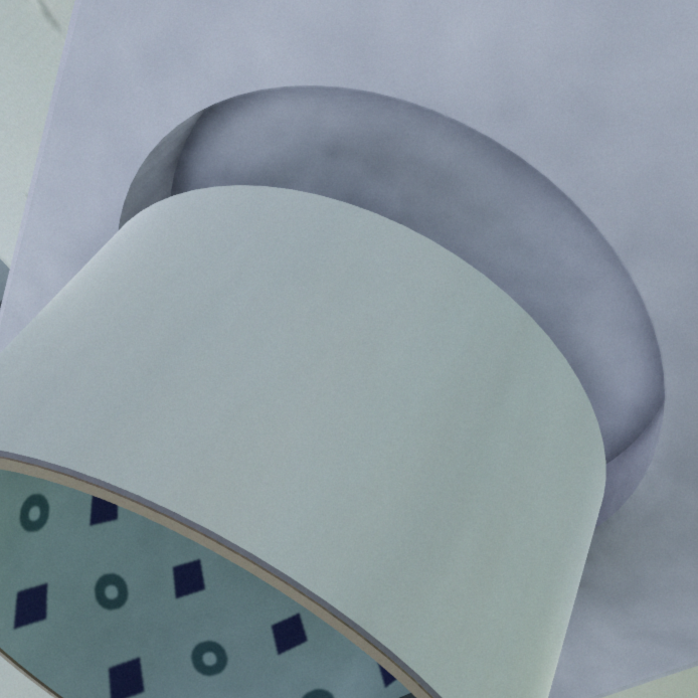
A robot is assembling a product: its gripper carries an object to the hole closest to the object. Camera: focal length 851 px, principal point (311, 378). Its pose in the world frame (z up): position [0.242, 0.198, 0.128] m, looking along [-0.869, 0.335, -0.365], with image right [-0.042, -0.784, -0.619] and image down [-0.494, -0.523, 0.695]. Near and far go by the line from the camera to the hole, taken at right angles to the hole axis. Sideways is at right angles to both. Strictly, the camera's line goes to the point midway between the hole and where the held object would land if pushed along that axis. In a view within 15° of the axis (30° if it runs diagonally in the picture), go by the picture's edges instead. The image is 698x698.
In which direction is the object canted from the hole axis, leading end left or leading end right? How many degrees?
Left, 2°
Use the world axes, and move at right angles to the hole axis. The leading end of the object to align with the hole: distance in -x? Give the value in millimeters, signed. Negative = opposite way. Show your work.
Move right ≈ -0.3 mm, along [-0.27, -0.95, -0.13]
Move away from the camera ≈ -5.0 mm, along [-0.92, 0.22, 0.32]
x: -0.3 × -0.27 + -5.0 × -0.92 = 4.7 mm
=> -4.7
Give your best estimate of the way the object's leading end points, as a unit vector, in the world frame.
[-0.21, 0.23, -0.95]
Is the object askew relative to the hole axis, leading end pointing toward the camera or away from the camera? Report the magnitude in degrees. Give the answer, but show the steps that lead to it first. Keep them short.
Leading end at (326, 419)
30 mm back along its center line: (230, 585)
If it were straight, that would be at (225, 574)
The difference has a component of 7.0 px away from the camera
At about 3.66 px/mm, that's 7.0 / 3.66 = 1.9 mm
Its tail end leans asin(1.9 / 30) = 4° that way, so its leading end points toward the camera
=> Toward, 4°
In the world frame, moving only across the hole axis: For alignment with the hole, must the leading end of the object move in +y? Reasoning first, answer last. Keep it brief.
Move right ≈ -0.3 mm, along [-0.27, -0.95, -0.13]
Move away from the camera ≈ -5.0 mm, along [-0.92, 0.22, 0.32]
y: -0.3 × -0.95 + -5.0 × 0.22 = -0.8 mm
=> No
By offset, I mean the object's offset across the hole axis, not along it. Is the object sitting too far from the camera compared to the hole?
Yes
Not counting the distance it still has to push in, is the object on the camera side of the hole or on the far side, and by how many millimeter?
On the far side, 5.0 mm.
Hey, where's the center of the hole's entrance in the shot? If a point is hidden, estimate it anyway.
(358, 366)
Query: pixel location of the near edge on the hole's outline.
(501, 144)
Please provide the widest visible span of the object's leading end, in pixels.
558 px
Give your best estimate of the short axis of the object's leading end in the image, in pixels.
336 px
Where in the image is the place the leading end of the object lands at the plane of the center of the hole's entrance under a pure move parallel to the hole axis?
(347, 386)
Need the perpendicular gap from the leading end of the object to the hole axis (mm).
5.0 mm
